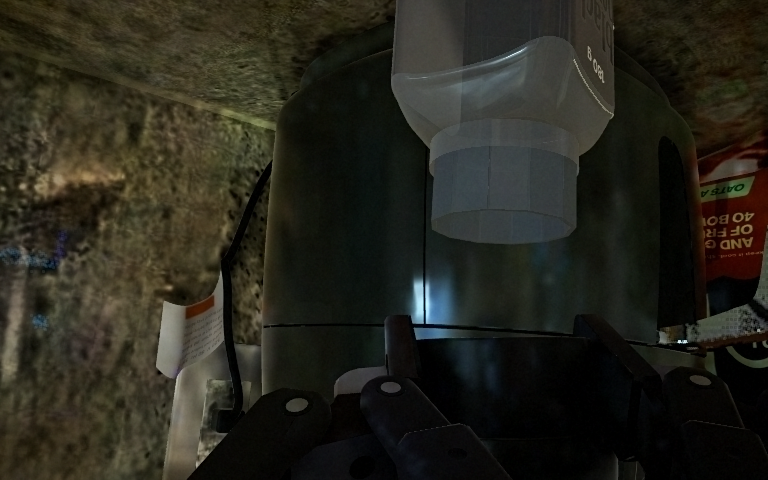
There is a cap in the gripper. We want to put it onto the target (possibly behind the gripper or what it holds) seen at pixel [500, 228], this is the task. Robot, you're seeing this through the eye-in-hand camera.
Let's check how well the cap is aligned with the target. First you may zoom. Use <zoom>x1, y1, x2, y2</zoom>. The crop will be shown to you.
<zoom>310, 80, 690, 460</zoom>
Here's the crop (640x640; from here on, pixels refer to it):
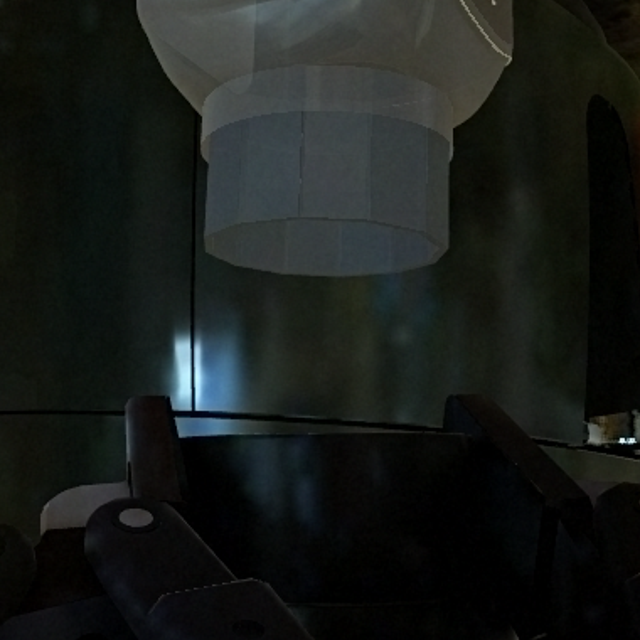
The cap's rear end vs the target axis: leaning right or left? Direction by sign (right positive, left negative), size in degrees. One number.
5
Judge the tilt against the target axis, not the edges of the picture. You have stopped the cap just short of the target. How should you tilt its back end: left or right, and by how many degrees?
Left, 5°
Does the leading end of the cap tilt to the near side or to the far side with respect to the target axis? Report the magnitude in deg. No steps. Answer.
1 degree to the near side
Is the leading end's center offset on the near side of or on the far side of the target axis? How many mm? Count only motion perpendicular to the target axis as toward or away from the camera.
7.9 mm to the near side
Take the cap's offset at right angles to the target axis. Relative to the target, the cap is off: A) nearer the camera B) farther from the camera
A
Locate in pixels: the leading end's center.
(316, 436)
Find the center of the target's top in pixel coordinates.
(321, 250)
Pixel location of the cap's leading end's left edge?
(168, 439)
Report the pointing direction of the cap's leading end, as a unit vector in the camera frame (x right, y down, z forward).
[-0.02, -0.98, 0.21]
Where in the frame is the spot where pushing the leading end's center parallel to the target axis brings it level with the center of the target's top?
(322, 238)
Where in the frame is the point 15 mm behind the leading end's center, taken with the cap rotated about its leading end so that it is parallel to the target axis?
(313, 535)
